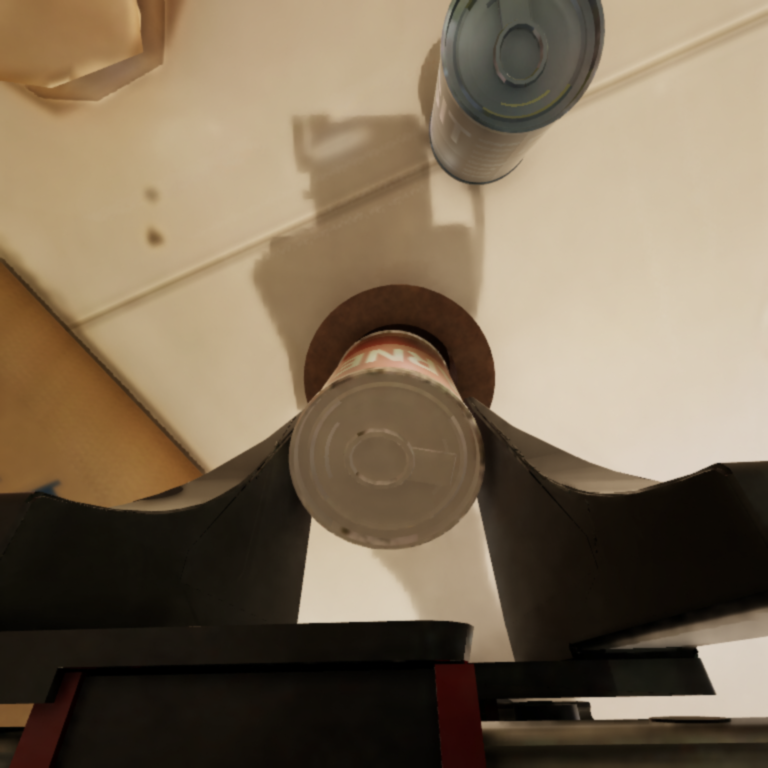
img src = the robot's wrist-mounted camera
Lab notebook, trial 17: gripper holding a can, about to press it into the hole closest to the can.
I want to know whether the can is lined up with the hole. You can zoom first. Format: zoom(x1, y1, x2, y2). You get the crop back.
zoom(280, 260, 500, 480)
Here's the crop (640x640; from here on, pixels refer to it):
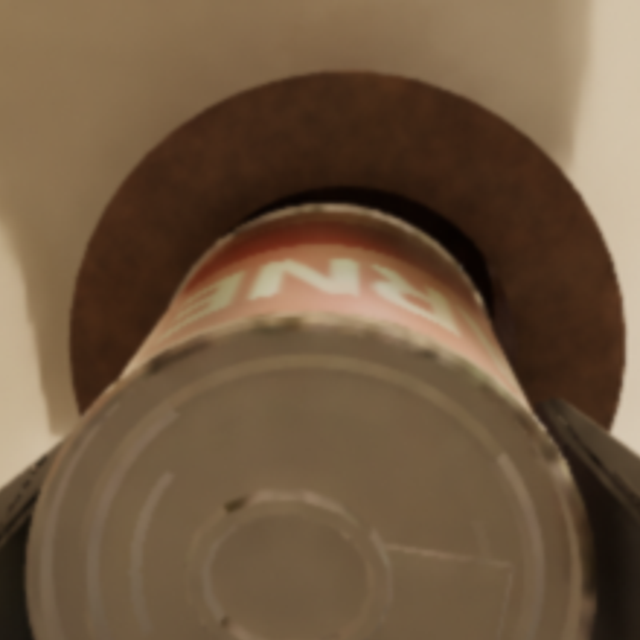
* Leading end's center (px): [326, 373]
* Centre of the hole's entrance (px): [344, 358]
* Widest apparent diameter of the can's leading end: 339 px
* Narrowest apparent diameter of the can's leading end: 326 px
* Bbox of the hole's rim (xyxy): [173, 186, 516, 519]
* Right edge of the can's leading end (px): [497, 374]
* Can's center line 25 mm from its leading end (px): [323, 419]
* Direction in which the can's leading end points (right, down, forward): [0.04, -0.25, 0.97]
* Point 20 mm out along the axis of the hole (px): [342, 390]
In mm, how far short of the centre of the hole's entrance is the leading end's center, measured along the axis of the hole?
Hard to tell when looking along the axis: about 0 to 21 mm. A look from the side would help.
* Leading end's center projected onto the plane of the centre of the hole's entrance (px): [328, 357]
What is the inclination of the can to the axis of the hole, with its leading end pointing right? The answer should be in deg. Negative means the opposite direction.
-1
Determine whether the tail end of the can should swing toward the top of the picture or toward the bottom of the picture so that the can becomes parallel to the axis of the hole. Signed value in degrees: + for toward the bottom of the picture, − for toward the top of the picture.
0
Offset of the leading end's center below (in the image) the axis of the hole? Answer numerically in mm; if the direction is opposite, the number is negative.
0
